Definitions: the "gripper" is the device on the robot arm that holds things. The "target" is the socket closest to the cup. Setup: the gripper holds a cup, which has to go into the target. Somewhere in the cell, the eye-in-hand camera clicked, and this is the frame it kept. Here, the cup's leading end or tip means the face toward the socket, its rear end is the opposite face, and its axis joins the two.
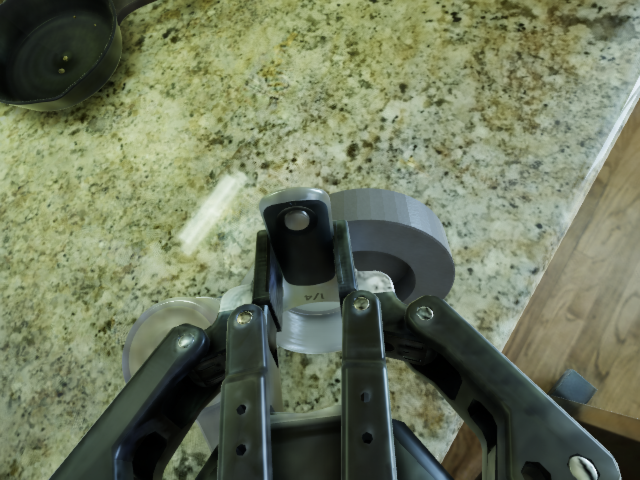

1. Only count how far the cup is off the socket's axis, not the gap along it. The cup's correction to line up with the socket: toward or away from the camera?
Away
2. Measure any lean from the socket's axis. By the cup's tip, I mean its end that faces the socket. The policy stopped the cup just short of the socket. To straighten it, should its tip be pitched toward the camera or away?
Its tip should be pitched away from the camera.
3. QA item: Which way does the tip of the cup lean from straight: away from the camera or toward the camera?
The tip leans 2° toward the camera.
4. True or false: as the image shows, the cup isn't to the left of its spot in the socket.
False
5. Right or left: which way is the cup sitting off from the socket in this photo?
left
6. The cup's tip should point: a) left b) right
b
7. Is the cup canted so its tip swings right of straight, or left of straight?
Left
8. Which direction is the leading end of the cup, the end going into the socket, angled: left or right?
left
